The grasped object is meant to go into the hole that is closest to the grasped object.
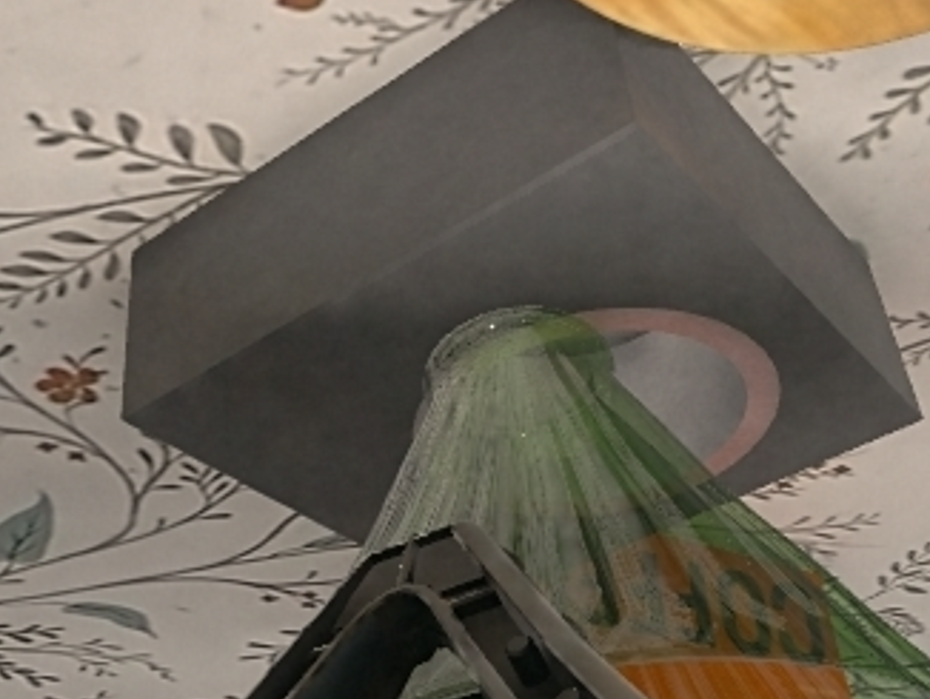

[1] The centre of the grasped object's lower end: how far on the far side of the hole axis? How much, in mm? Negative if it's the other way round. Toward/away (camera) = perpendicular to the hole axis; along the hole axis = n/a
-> -23
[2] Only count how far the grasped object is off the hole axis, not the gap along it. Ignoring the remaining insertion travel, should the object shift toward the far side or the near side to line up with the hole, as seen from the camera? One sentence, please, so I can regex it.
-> It should shift toward the far side.
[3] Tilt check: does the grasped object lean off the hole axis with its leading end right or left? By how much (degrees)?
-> left, 1°
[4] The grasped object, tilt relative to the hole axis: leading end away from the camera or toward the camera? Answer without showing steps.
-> away
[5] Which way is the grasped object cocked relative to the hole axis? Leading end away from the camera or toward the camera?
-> away
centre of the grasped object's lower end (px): (517, 373)
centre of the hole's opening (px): (595, 422)
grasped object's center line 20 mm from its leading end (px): (535, 472)
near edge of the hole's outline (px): (584, 333)
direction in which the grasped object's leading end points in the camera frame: [-0.08, -0.70, 0.71]
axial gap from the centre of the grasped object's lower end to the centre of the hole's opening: 3 mm
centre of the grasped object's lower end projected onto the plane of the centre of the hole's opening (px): (515, 356)
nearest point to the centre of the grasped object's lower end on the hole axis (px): (598, 439)
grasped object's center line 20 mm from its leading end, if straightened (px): (533, 482)
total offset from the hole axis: 25 mm
